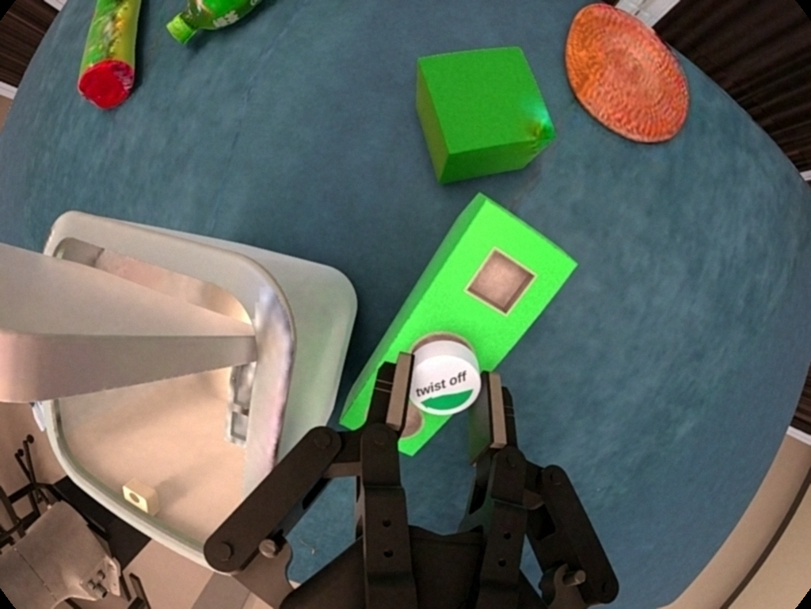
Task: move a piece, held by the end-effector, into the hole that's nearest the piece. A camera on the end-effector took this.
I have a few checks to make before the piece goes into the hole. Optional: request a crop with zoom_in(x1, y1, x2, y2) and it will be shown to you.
zoom_in(360, 250, 560, 450)
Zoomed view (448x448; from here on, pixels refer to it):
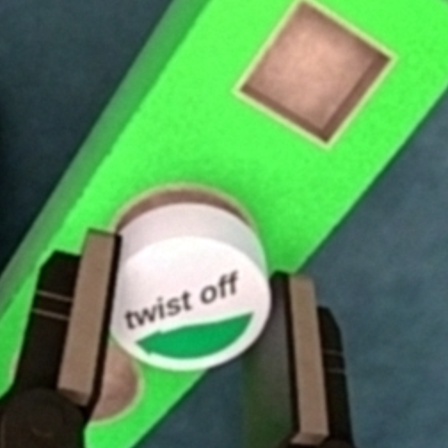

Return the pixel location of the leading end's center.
(185, 273)

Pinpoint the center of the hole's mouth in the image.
(182, 250)

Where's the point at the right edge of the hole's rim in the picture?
(253, 249)

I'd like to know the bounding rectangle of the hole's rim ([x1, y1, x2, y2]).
[111, 189, 253, 305]

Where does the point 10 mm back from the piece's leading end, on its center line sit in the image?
(187, 302)

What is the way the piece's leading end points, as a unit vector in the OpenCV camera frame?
[0.05, -0.40, 0.92]

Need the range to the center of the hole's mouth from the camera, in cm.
18.6 cm

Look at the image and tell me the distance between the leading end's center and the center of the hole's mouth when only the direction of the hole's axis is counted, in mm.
27 mm

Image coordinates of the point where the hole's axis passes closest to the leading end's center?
(182, 321)

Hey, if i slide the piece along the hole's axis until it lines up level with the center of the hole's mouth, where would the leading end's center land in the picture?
(184, 204)

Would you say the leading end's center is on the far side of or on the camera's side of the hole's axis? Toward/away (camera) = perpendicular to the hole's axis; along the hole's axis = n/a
camera's side

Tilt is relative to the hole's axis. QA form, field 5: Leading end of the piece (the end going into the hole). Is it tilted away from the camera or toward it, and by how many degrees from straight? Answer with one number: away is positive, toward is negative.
2.0°

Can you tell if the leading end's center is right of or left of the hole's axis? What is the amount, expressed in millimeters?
right, 1 mm
